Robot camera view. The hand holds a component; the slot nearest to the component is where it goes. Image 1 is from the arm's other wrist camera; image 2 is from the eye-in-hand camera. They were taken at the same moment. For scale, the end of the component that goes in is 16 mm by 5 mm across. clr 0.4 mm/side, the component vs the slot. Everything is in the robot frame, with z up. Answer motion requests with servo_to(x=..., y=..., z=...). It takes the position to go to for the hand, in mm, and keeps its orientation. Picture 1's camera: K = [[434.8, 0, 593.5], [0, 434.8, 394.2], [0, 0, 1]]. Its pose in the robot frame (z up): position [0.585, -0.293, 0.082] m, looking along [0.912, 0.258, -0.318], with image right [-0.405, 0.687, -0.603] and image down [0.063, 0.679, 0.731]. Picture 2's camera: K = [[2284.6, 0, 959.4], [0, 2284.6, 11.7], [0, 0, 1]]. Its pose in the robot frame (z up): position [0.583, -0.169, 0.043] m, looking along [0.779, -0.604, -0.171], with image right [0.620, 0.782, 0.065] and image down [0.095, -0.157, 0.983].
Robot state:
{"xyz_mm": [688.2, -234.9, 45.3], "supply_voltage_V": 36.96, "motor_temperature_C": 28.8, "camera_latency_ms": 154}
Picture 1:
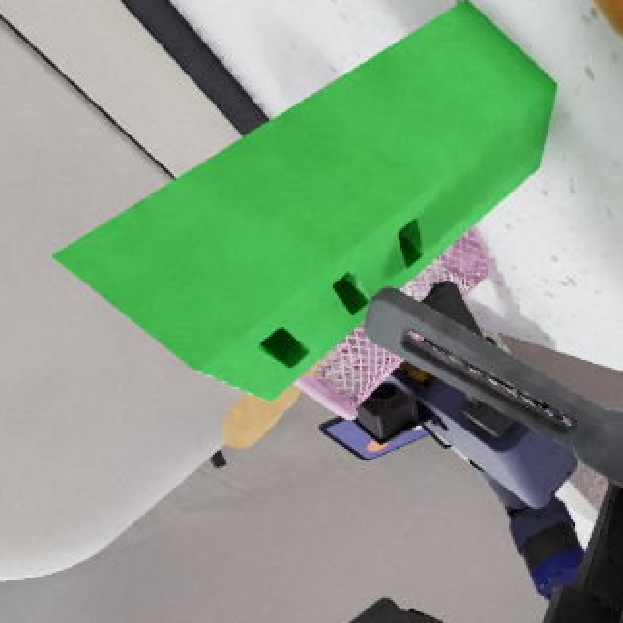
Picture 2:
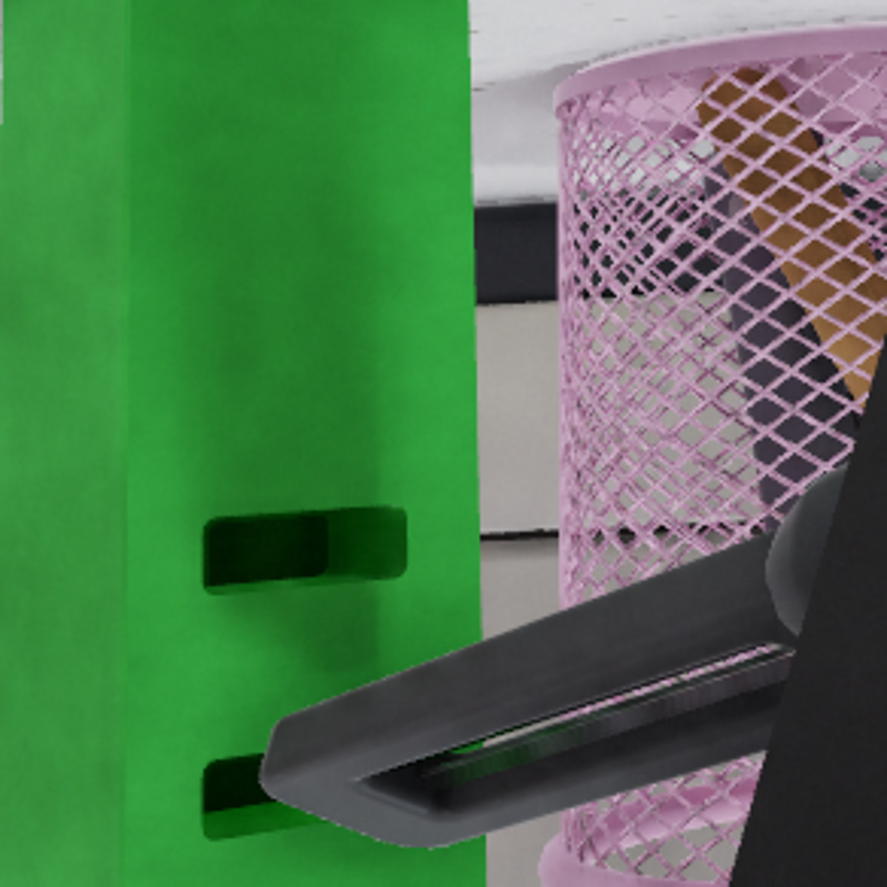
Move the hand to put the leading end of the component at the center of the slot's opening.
servo_to(x=689.3, y=-239.7, z=45.3)
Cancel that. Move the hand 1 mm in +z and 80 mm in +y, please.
servo_to(x=688.2, y=-154.9, z=46.3)
